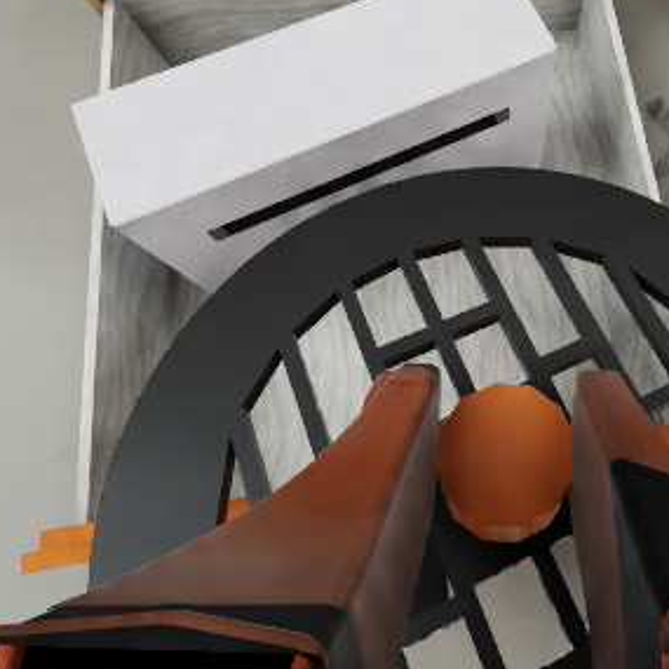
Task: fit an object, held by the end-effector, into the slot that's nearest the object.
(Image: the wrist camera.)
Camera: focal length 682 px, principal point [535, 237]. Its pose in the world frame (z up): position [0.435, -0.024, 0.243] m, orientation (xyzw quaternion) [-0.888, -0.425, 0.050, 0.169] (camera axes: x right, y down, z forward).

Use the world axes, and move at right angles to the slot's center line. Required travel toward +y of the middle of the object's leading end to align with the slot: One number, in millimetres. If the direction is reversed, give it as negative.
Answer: 1

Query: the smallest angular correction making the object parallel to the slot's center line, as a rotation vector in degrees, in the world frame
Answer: [2, 10, 1]

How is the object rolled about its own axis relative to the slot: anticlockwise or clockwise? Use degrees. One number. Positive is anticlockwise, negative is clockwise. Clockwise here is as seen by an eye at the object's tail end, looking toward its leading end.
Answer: -5

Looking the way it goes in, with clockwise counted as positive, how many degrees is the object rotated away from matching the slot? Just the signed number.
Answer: +5

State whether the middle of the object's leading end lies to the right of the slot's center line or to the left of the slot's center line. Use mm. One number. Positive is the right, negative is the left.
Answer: 0

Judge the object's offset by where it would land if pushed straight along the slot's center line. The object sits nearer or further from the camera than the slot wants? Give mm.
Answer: Nearer, 16 mm.

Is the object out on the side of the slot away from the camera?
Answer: No

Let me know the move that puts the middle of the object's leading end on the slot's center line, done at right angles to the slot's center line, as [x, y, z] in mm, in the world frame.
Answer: [0.1, 0.7, -16.2]

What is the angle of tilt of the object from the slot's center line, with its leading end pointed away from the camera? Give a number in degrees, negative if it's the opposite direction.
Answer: 10

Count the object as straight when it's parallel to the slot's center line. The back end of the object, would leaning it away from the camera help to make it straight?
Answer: Yes

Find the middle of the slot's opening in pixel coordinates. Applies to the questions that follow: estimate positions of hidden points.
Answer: [367, 172]

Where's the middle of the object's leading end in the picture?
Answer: [376, 193]

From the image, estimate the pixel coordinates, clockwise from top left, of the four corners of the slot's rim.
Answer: [220, 226], [498, 111], [498, 124], [230, 235]

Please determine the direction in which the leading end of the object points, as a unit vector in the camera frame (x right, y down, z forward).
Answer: [-0.44, -0.78, 0.45]

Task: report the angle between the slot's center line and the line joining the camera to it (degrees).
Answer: 63°

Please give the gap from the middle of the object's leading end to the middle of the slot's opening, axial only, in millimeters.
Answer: 14 mm

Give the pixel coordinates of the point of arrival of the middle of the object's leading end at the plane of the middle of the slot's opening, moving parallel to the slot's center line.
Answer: [353, 145]
